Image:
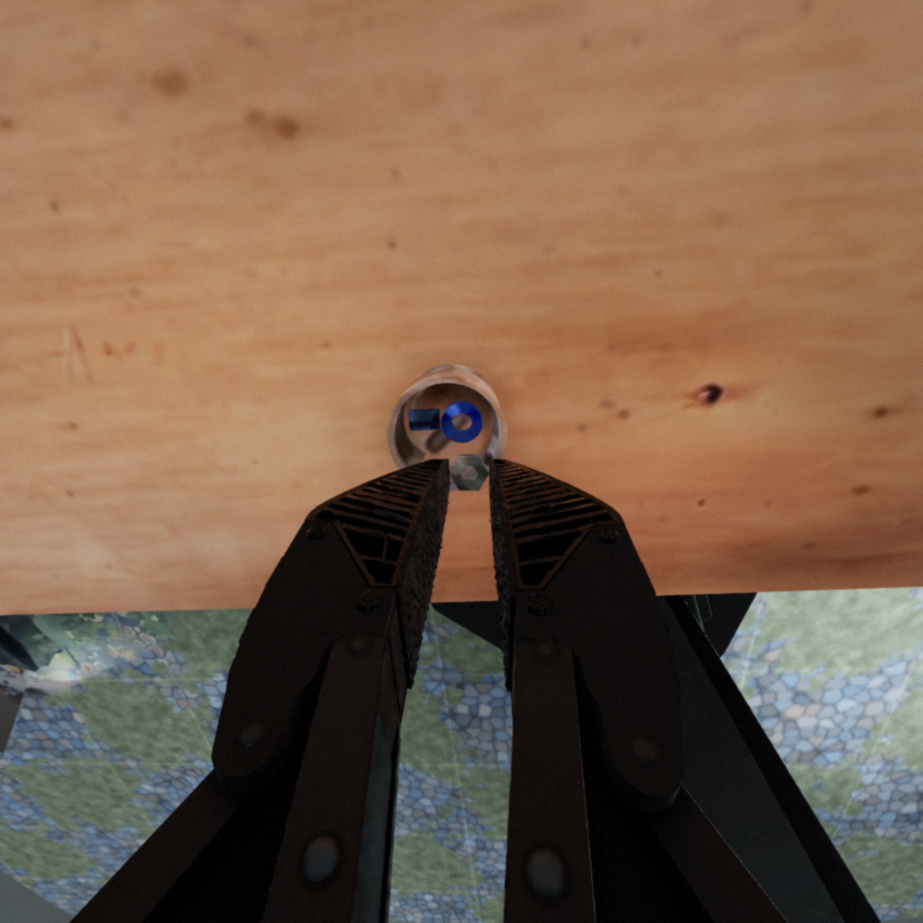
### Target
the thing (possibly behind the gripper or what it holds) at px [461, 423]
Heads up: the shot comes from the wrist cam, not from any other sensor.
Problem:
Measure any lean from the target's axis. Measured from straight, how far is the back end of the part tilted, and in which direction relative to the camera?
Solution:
12°, toward the camera

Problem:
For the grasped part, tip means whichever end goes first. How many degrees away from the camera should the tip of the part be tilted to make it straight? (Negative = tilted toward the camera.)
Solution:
-12°

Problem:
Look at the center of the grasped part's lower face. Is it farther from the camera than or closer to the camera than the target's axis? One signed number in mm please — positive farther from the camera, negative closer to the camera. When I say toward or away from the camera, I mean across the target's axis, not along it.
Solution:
+7.6

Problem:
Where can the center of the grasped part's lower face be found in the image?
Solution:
(469, 470)

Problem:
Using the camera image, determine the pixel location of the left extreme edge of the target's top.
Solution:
(440, 420)

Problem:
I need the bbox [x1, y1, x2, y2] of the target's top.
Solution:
[440, 403, 482, 442]

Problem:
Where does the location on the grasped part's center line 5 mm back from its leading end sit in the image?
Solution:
(469, 474)

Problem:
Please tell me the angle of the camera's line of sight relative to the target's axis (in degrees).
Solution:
19

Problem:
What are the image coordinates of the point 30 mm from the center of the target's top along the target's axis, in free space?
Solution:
(455, 453)

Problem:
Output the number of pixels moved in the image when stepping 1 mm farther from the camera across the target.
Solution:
2.5

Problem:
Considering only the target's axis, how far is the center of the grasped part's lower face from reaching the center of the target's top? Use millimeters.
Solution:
24.9 mm

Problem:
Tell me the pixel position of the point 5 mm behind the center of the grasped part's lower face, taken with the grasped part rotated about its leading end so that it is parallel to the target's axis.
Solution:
(468, 477)

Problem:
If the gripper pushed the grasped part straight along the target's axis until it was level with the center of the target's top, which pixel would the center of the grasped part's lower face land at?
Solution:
(472, 443)

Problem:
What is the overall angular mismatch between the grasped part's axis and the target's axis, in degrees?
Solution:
12
